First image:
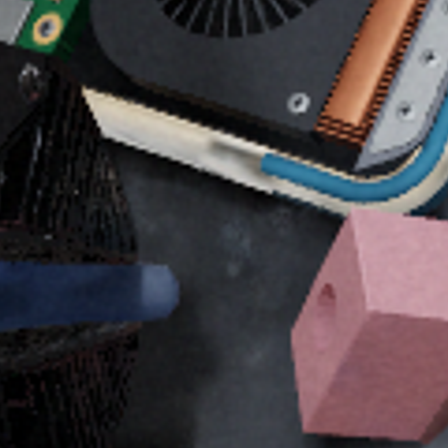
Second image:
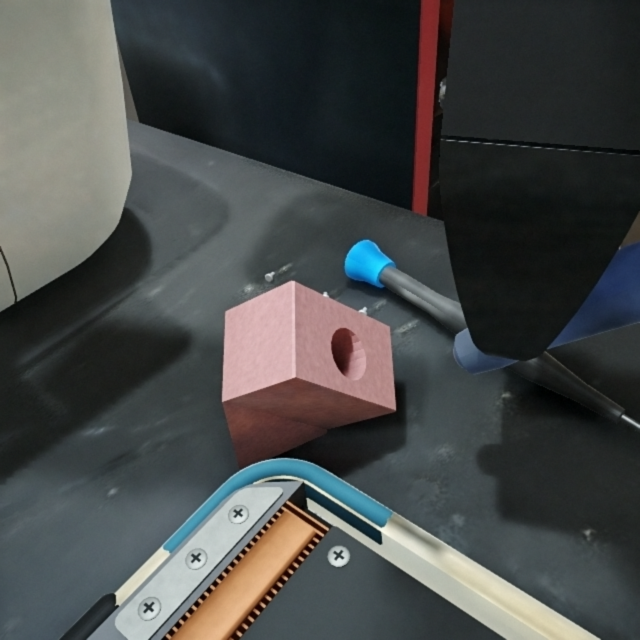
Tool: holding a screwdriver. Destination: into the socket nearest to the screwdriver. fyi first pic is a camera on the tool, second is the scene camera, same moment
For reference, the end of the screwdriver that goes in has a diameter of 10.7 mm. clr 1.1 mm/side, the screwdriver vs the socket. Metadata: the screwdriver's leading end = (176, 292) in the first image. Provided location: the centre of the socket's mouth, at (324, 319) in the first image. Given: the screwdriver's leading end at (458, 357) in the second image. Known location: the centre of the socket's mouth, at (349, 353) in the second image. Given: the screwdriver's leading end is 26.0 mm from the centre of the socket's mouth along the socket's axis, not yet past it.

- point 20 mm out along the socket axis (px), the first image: (217, 307)
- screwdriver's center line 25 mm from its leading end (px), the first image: (41, 293)
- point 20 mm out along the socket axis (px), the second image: (419, 329)
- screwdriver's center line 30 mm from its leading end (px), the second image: (595, 300)
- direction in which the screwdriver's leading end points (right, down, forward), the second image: [-0.75, 0.39, 0.53]
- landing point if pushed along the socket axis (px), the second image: (363, 385)
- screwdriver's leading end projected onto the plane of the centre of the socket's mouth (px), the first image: (311, 307)

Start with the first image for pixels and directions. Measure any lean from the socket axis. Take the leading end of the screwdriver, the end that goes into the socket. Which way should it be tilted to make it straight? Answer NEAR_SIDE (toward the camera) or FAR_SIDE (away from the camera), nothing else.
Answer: NEAR_SIDE

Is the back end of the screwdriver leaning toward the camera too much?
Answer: Yes

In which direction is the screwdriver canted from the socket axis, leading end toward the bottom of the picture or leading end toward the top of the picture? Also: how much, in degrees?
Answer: up, 6 degrees

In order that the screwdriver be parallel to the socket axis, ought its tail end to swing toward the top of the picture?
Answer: yes

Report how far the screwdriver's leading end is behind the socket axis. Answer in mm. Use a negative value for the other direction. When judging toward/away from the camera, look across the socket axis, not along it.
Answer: 8

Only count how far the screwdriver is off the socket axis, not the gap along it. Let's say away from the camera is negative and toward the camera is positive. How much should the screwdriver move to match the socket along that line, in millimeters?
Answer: +8 mm
